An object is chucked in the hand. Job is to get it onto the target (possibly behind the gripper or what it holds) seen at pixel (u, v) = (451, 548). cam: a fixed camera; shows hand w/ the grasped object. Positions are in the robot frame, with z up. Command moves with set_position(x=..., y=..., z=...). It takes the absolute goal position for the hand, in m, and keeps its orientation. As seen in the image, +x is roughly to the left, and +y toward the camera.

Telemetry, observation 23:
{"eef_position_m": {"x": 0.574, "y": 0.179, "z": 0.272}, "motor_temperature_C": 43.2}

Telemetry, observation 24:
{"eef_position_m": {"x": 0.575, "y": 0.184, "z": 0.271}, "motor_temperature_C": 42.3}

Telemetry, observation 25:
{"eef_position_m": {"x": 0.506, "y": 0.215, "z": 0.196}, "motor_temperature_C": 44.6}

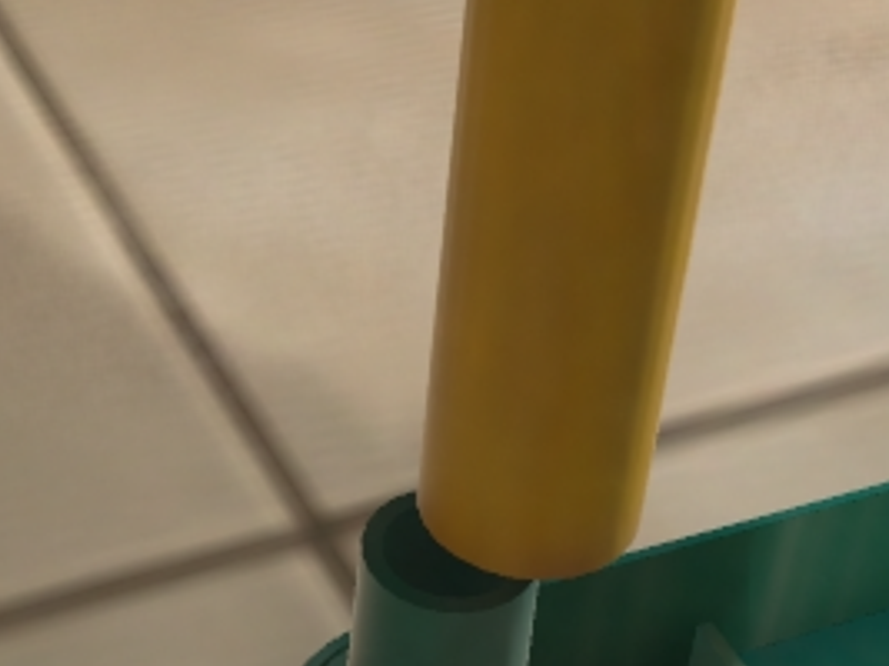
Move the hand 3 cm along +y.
set_position(x=0.506, y=0.245, z=0.196)

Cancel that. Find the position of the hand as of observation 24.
{"x": 0.575, "y": 0.184, "z": 0.271}

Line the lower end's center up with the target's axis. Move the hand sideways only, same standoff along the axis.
set_position(x=0.513, y=0.218, z=0.196)
